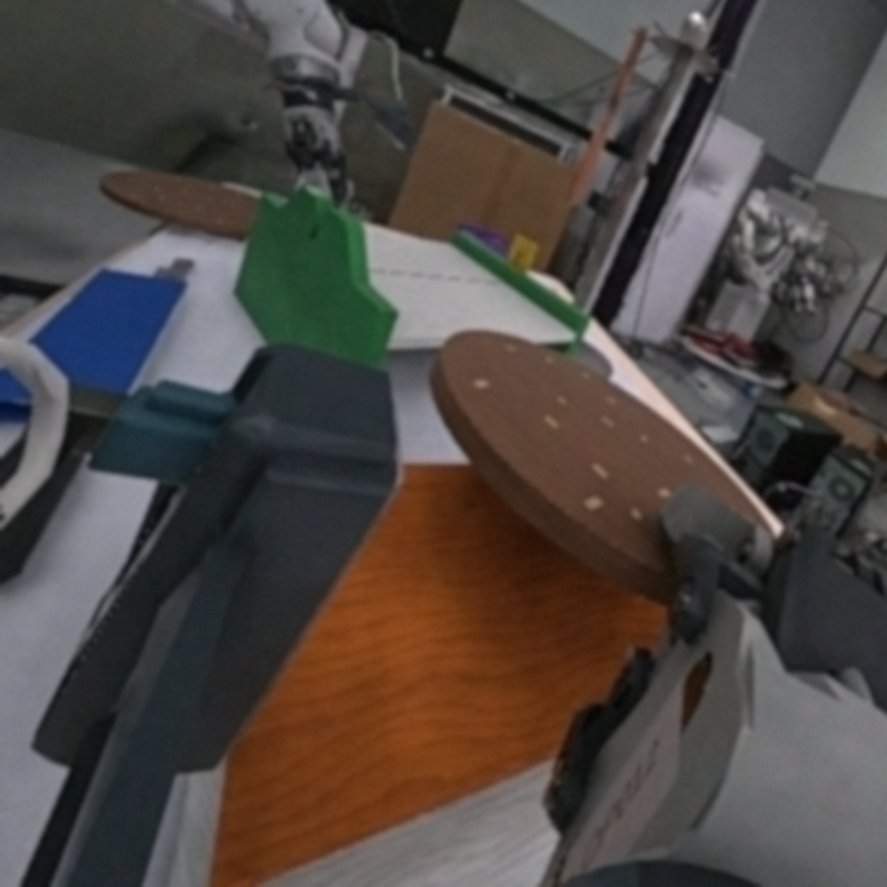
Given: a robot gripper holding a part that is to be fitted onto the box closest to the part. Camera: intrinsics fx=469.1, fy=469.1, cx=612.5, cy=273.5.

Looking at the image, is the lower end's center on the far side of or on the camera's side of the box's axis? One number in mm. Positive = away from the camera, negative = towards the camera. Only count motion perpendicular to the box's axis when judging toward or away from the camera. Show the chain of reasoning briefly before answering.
Lower end at (604, 448), box at (565, 558)
Gap along the axis ≈ 37.2 mm
Pushed straight on, it lands at (573, 515)
Its miss has a component of 41.3 px away from the camera
Scale that way ≈ 1.6 px/mm
Offset = 41.3 / 1.6 = 25.8 mm
Final answer: 25.8
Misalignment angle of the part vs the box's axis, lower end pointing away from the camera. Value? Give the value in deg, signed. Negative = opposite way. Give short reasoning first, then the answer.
If it were straight, the part would be seen about 61° from end-on
It's seen about 71° from end-on
Its back end leans 71 - 61 = 10° away from the camera, so its lower end points towards the camera
Final answer: -10
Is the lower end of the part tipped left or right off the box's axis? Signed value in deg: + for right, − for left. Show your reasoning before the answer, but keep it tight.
Lower end at (604, 448)
10 mm back along its center line: (616, 430)
If it were straight, that would be at (613, 429)
The difference has a component of 2.7 px right
At about 2.25 px/mm, that's 2.7 / 2.25 = 1.2 mm
Its back end leans asin(1.2 / 10) = 7° that way, so its lower end points left
Final answer: -7
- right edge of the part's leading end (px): (771, 565)
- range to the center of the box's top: 22.6 cm
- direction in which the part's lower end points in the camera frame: [-0.53, 0.85, 0.02]
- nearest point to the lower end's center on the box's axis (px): (600, 483)
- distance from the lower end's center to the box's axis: 26.3 mm
